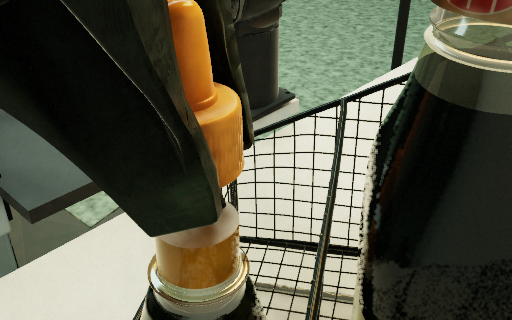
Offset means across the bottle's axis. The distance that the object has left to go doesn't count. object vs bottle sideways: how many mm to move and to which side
1.3 mm, right

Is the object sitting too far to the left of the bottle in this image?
Yes

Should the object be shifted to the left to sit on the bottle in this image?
No

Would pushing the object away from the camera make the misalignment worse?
Yes

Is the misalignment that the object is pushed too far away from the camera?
Yes

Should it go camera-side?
Yes.
